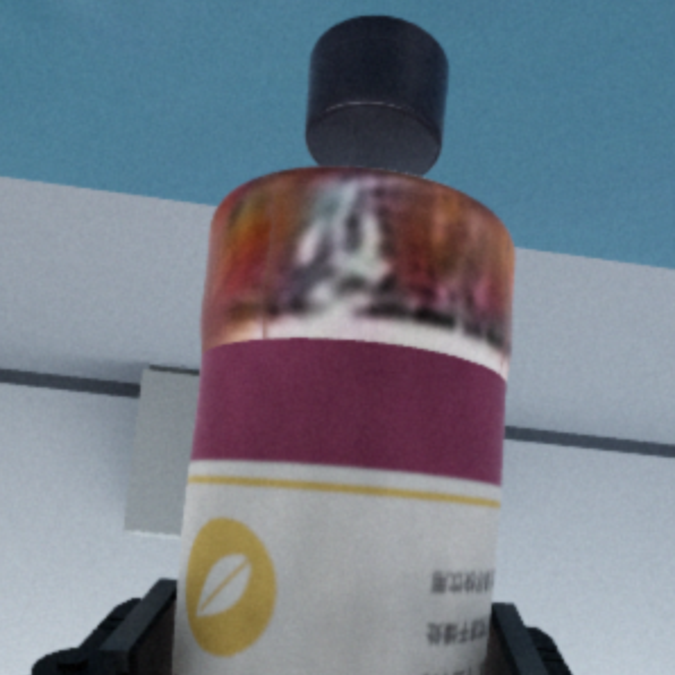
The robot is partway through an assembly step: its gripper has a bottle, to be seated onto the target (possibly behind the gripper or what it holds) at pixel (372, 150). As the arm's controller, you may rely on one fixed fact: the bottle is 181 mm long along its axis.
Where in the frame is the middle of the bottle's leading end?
[363, 230]
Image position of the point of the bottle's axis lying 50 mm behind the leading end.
[343, 467]
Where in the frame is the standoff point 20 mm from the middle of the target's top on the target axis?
[364, 237]
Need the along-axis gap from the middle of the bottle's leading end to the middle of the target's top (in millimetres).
21 mm
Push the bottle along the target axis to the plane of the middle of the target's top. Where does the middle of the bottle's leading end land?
[372, 138]
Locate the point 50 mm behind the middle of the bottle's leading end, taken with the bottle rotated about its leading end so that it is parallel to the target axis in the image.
[341, 464]
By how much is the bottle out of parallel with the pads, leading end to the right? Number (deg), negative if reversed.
+1
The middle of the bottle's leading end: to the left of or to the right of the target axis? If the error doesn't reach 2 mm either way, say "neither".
neither
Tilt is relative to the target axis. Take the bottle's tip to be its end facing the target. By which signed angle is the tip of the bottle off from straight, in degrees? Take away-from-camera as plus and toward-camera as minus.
-6°
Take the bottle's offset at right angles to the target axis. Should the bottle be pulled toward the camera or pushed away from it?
pushed
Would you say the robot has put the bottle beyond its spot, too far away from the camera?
No
